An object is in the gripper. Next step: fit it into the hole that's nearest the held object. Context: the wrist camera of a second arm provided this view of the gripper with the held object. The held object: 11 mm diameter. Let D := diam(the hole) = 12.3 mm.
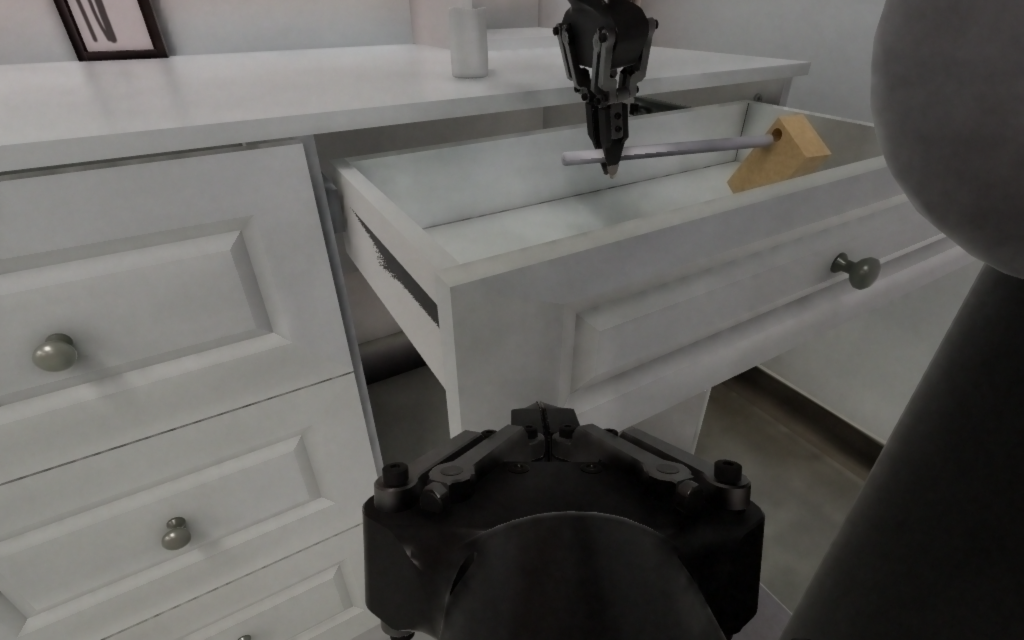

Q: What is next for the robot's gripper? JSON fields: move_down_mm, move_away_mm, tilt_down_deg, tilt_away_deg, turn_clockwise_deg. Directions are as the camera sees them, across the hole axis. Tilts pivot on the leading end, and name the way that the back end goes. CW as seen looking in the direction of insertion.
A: {"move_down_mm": -4.2, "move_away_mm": -1.6, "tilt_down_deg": 1, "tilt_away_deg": 0, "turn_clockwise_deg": 0}
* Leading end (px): (769, 140)
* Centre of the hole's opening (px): (776, 134)
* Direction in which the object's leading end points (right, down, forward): [0.94, -0.18, 0.29]
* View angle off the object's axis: 45 degrees
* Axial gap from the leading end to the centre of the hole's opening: 6.3 mm
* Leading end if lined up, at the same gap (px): (771, 135)
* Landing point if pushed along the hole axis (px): (775, 139)
